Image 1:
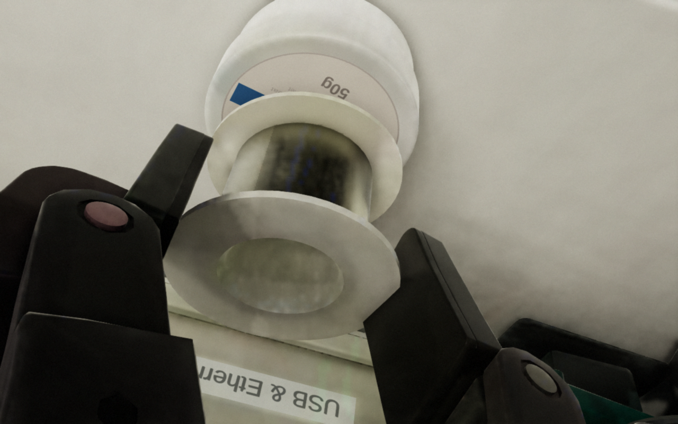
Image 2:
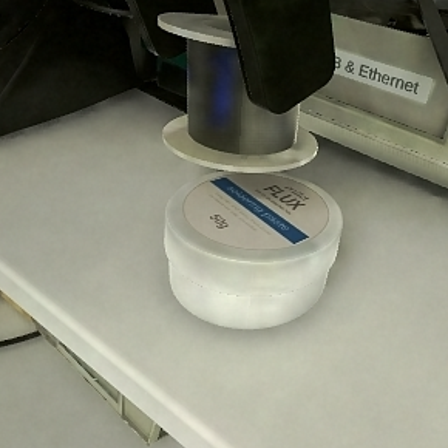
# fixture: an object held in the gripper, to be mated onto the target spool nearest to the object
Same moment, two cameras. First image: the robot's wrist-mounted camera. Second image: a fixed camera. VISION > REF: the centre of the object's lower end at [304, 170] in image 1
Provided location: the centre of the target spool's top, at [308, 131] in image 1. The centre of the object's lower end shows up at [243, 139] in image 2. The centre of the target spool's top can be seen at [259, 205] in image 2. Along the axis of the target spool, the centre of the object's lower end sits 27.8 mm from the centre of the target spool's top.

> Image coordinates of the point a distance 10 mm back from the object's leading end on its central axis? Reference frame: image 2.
[245, 107]
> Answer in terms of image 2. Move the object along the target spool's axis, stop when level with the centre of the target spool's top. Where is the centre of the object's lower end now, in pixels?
[236, 216]
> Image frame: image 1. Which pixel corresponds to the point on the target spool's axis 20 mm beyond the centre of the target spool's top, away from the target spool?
[296, 178]
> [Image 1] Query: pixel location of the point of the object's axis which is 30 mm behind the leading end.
[282, 272]
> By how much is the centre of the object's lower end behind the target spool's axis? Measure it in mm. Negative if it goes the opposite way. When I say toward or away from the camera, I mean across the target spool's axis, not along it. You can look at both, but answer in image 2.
-7.2
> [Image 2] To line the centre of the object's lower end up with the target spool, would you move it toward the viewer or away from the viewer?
Away
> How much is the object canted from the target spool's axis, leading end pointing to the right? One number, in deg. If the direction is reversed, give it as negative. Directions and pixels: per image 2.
0
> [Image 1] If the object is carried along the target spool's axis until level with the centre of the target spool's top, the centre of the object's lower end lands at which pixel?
[321, 103]
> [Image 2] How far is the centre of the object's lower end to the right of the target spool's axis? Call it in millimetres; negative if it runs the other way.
-7.0
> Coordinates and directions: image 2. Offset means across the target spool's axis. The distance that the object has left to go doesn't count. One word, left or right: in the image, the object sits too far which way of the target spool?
left
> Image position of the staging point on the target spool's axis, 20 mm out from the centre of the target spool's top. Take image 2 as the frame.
[264, 154]
